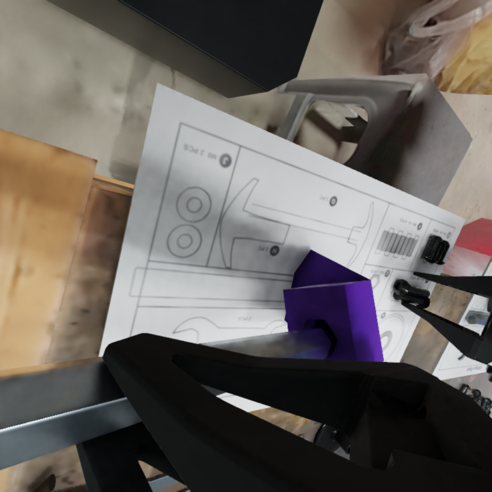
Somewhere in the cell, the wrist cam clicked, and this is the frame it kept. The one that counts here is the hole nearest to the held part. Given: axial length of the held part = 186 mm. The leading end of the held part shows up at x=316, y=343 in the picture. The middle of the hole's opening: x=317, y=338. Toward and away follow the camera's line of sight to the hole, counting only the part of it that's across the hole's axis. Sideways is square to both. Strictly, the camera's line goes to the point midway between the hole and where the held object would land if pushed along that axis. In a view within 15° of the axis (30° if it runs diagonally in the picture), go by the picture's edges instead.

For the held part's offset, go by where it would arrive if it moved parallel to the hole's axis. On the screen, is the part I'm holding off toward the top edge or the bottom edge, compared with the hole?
bottom
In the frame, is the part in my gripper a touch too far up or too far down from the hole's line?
down
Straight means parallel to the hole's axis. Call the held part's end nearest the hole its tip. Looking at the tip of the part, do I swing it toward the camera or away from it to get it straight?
Toward
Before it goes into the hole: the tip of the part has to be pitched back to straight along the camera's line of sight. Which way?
Toward the lens
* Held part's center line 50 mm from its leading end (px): x=268, y=354
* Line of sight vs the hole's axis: 33°
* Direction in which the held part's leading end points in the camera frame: [0.61, 0.16, 0.78]
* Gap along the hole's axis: 3.0 mm
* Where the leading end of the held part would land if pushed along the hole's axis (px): x=319, y=342
